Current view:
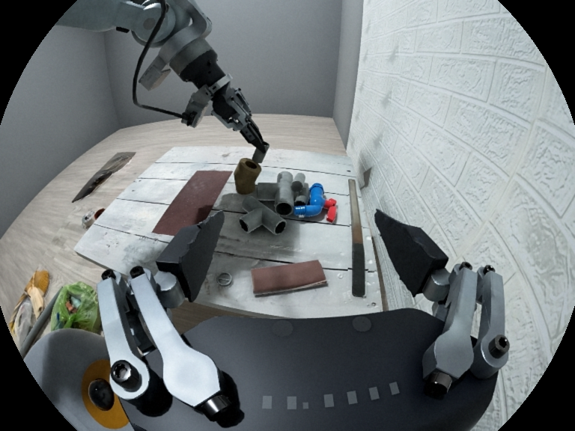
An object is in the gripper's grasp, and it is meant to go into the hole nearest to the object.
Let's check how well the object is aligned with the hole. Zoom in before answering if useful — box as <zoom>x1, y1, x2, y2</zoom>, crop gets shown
<zoom>200, 90, 300, 190</zoom>
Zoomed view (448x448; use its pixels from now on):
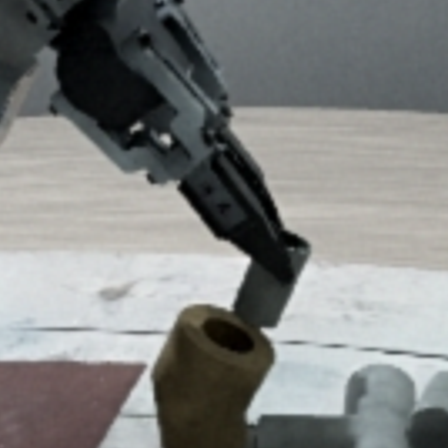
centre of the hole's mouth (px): (228, 335)
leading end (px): (254, 315)
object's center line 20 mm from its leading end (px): (272, 275)
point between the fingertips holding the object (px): (290, 268)
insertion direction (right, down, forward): [-0.51, 0.66, 0.55]
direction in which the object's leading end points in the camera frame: [-0.43, 0.71, 0.56]
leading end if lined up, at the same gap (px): (236, 321)
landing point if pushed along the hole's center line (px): (246, 329)
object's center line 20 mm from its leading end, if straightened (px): (275, 278)

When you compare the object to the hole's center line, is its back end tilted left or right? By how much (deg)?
5° left

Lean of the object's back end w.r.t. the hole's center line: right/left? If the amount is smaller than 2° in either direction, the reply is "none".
left

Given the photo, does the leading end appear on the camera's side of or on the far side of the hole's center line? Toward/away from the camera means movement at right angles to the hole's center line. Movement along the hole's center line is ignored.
far side
